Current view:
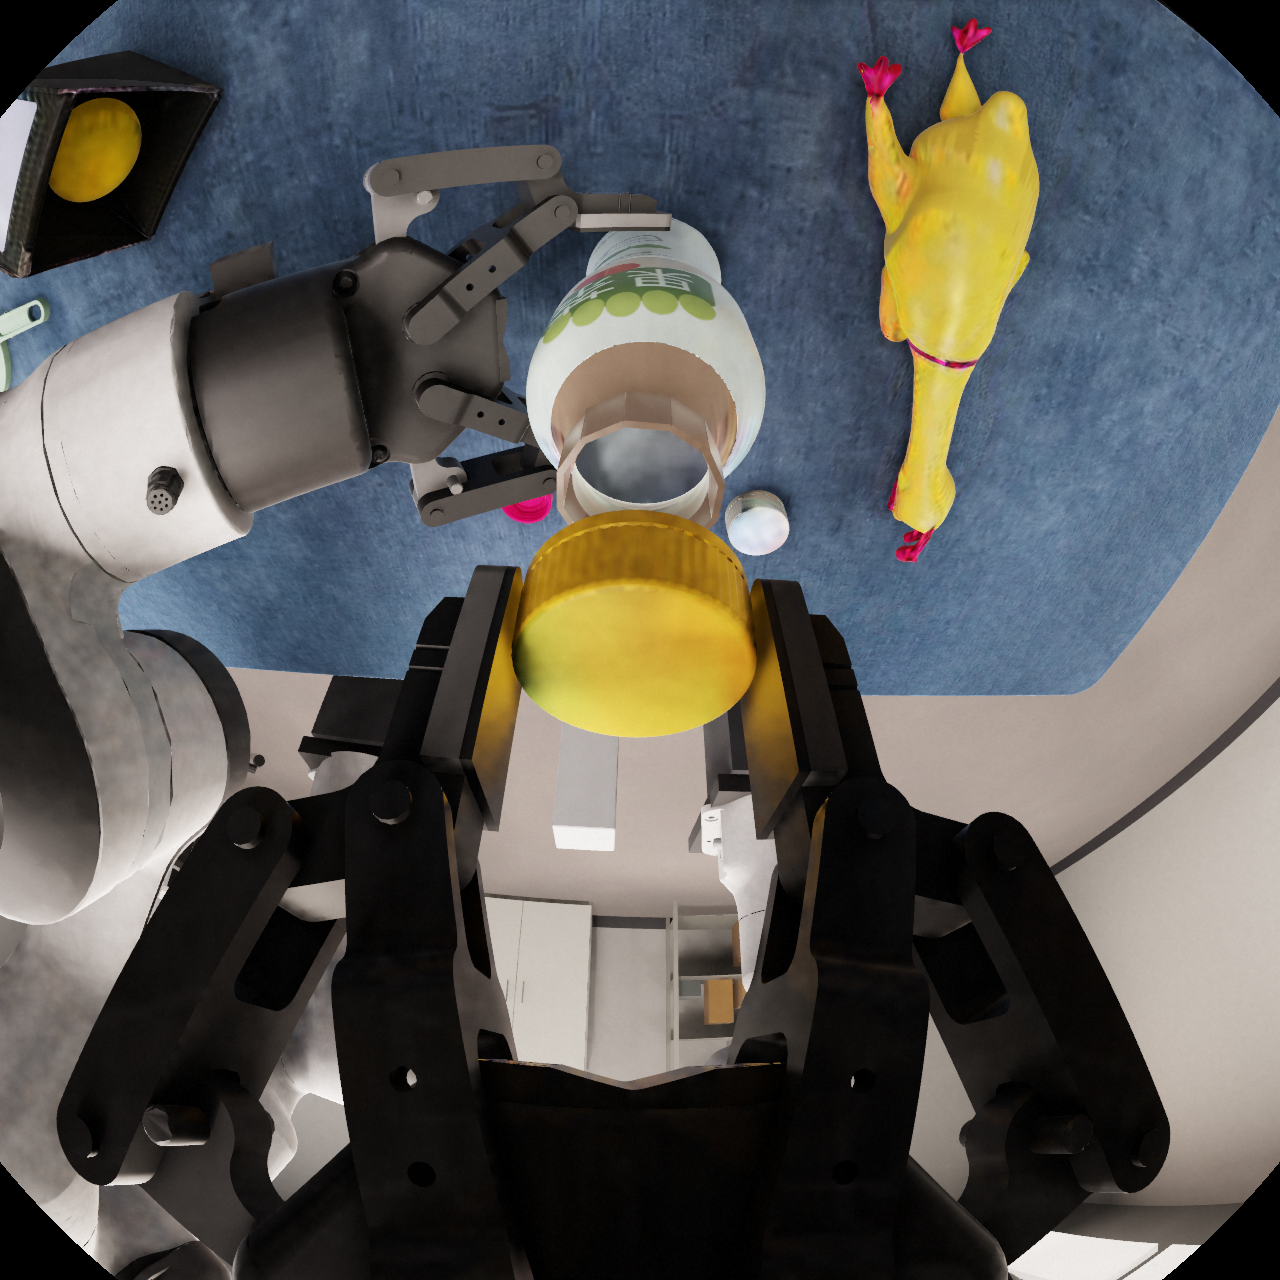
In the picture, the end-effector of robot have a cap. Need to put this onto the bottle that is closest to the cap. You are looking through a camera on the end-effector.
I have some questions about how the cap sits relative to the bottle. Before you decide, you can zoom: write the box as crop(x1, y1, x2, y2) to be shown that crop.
crop(420, 360, 840, 780)
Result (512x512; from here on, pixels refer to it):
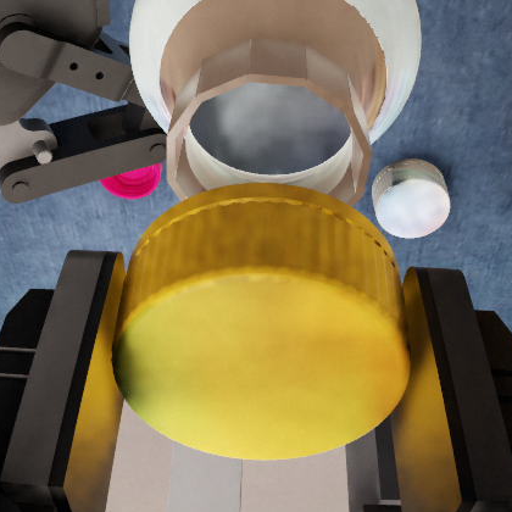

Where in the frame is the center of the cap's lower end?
(263, 292)

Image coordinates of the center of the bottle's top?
(268, 166)

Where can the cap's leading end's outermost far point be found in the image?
(261, 377)

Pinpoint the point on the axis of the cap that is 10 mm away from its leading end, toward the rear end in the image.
(261, 344)

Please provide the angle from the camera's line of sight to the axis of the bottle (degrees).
34 deg

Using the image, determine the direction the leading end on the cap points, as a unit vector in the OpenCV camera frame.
[0.01, -0.75, 0.66]

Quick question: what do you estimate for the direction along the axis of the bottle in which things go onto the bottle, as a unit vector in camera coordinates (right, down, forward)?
[0.01, -0.75, 0.66]

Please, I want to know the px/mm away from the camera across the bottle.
5.1

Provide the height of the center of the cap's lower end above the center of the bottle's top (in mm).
23 mm

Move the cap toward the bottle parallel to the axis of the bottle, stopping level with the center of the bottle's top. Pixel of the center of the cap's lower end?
(265, 197)

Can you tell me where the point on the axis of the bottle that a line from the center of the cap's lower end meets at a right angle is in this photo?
(266, 258)

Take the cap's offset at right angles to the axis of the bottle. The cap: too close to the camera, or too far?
Too far

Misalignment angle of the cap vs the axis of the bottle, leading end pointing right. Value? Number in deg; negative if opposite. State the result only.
0
